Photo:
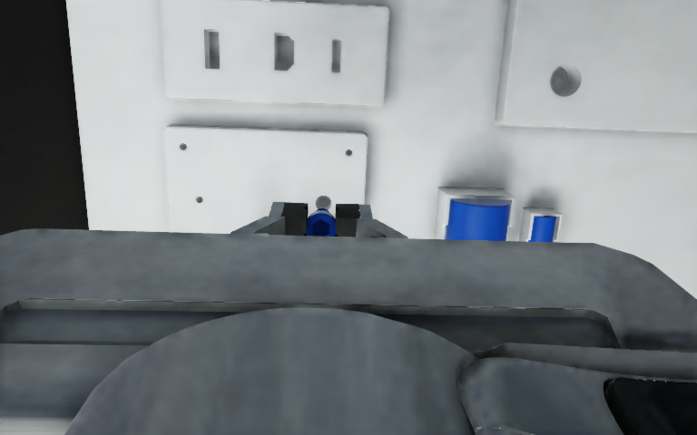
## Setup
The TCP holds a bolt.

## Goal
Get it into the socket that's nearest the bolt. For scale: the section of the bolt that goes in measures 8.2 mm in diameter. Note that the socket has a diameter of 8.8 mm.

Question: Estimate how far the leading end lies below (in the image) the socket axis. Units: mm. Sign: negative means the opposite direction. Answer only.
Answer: -4.0

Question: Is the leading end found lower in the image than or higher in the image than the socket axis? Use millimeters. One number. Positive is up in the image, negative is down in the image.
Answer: +4.0

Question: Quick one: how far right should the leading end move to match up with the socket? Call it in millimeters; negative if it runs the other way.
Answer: +0.2

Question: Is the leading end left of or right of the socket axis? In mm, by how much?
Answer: left, 0.2 mm

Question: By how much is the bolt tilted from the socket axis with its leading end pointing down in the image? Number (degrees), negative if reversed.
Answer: +4

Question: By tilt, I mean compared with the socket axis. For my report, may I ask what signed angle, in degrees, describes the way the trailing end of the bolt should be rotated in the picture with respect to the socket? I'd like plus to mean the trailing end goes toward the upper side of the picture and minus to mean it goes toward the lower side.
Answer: -4°
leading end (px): (322, 216)
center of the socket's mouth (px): (323, 203)
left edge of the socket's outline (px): (315, 203)
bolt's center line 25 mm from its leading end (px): (321, 227)
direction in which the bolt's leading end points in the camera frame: [-0.04, -0.17, 0.98]
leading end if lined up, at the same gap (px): (322, 225)
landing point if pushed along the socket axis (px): (323, 196)
